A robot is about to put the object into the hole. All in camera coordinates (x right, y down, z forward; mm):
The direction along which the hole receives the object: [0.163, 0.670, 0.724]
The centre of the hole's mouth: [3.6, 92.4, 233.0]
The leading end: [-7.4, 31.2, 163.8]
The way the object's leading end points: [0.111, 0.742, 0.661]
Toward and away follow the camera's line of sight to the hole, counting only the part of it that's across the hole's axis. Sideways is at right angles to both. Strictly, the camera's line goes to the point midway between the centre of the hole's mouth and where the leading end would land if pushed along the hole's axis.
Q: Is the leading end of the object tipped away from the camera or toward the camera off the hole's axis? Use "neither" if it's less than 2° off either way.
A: toward

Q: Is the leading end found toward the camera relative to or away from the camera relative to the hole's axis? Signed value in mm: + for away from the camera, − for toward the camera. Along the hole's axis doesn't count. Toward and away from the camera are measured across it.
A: -3.4

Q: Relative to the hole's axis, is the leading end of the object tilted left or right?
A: left

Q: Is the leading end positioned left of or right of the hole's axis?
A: right
